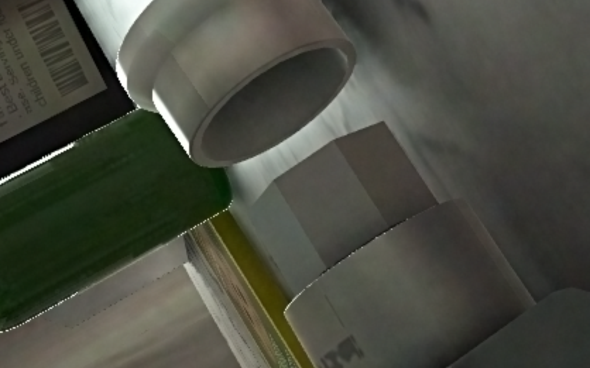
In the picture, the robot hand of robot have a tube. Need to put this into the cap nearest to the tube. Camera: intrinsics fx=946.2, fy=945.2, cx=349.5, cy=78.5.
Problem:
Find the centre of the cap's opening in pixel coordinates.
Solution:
(276, 106)

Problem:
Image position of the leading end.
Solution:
(322, 171)

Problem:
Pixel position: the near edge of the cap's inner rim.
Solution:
(255, 77)

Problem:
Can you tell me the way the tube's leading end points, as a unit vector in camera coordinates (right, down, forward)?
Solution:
[-0.53, -0.80, 0.30]

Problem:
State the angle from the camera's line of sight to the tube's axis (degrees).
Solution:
76°

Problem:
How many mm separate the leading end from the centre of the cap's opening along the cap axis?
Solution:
13.1 mm

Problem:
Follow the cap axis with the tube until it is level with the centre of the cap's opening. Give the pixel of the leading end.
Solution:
(271, 99)

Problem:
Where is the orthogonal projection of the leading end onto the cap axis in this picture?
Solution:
(325, 176)

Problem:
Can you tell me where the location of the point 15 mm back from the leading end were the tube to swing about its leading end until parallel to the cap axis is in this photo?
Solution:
(384, 259)

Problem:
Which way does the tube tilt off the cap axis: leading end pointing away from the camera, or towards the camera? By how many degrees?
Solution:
towards, 4°

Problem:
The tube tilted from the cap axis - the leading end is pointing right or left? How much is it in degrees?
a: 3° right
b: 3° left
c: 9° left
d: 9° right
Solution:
a

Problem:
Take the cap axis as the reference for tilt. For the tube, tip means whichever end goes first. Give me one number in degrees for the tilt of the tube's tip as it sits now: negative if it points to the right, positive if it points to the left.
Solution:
-3°

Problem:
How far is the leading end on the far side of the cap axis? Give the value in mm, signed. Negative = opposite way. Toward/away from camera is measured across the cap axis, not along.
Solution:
-3.0
